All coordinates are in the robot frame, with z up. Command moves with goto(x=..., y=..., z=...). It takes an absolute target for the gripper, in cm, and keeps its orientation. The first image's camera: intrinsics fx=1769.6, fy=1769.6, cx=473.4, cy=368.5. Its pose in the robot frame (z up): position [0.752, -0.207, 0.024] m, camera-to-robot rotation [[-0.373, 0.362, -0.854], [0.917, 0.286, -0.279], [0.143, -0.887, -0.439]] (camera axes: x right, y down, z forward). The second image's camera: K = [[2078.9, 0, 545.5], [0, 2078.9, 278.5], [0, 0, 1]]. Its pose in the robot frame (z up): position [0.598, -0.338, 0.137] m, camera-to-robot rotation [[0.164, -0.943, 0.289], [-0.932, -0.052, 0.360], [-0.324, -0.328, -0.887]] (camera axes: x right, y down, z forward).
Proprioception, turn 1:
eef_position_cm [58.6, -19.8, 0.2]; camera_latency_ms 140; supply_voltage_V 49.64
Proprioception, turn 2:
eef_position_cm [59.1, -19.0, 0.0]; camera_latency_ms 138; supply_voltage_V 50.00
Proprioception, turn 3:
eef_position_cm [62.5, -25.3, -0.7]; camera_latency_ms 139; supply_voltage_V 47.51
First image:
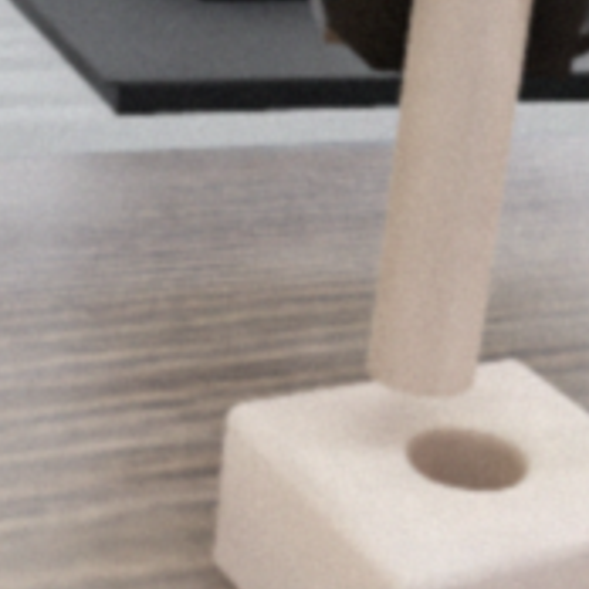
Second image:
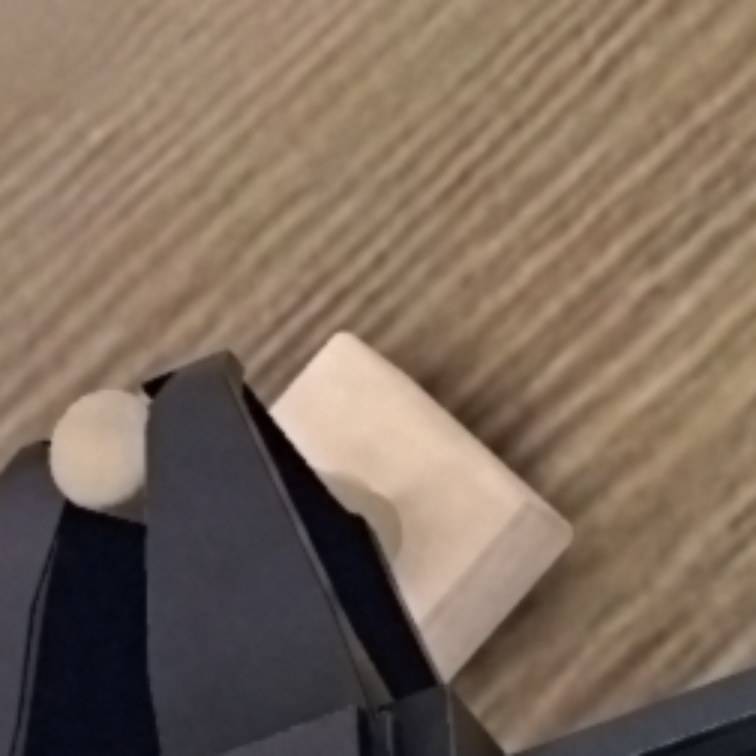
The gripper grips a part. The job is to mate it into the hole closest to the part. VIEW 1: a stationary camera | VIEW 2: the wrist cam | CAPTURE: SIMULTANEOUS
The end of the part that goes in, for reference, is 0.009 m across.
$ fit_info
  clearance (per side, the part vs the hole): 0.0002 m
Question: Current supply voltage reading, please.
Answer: 47.51 V
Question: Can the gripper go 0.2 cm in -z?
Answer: goto(x=62.5, y=-25.3, z=-0.9)
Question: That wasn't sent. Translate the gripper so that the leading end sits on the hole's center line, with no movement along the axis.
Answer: goto(x=62.7, y=-24.7, z=-0.7)
